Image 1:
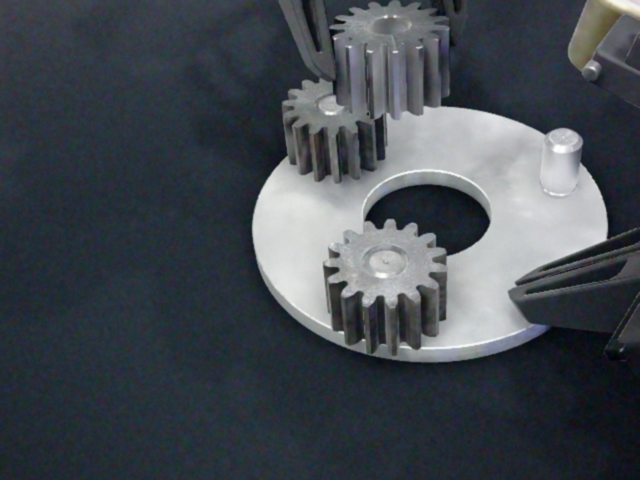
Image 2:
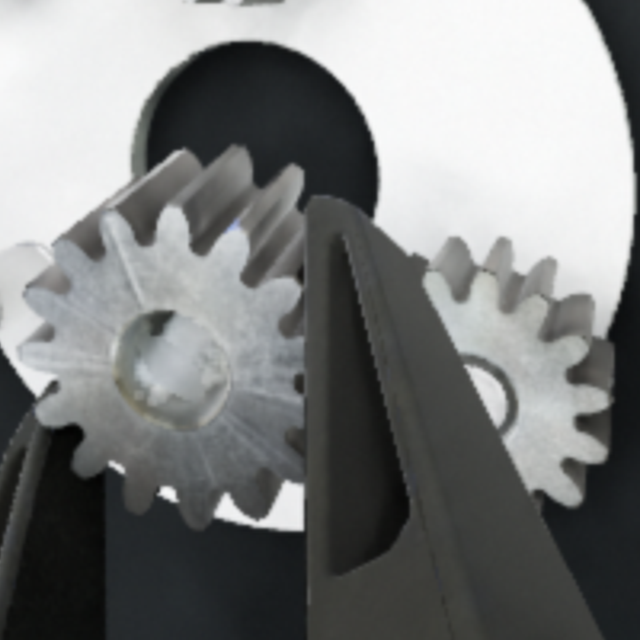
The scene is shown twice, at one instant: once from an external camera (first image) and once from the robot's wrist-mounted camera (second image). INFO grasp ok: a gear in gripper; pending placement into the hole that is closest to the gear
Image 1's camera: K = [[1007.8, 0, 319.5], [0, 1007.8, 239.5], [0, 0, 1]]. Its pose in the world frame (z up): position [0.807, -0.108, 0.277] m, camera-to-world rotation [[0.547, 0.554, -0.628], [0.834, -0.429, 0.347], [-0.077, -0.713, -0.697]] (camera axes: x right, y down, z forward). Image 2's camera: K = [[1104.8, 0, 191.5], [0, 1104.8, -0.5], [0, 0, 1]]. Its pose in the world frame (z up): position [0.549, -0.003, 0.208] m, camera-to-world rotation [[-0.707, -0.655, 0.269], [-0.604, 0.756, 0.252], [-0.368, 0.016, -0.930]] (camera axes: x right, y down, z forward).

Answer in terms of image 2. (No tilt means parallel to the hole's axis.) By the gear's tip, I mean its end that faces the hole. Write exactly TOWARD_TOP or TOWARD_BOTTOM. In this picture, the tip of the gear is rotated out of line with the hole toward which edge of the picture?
TOWARD_TOP
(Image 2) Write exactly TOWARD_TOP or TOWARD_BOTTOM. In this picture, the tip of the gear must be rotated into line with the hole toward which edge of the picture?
TOWARD_BOTTOM
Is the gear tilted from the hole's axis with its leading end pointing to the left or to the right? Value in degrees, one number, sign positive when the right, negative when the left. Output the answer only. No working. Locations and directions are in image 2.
-2
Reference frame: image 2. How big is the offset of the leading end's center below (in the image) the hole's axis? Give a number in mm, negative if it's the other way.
7.6
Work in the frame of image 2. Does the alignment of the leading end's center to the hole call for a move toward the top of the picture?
yes
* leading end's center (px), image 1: [391, 91]
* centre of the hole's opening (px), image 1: [426, 212]
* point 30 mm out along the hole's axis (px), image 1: [426, 152]
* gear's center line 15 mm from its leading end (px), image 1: [390, 54]
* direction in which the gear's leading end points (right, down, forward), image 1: [0.07, 0.80, 0.59]
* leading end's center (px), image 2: [233, 286]
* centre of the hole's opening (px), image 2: [249, 171]
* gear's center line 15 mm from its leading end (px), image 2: [199, 330]
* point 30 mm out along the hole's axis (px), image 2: [191, 200]
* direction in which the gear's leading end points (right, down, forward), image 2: [0.34, -0.15, 0.93]
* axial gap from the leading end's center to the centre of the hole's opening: 50.2 mm
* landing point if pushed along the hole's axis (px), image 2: [323, 217]
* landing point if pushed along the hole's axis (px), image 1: [394, 194]
